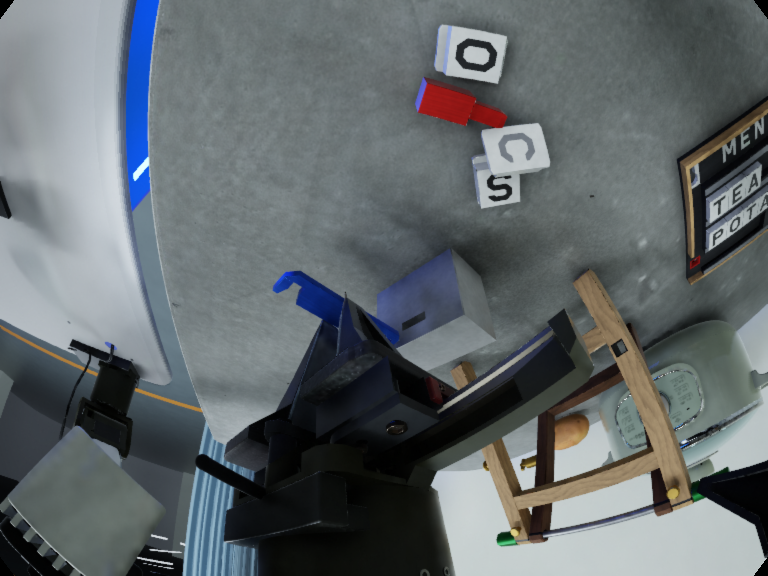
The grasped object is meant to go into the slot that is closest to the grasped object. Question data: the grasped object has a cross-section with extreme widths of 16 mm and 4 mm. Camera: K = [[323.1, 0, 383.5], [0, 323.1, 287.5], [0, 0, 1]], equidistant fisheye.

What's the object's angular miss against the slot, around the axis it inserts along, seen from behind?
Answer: 12 degrees counterclockwise
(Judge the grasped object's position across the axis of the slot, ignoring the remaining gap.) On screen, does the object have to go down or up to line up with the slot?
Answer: Up
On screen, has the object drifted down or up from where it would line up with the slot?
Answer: Down
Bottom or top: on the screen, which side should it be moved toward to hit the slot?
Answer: top
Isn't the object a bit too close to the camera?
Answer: No
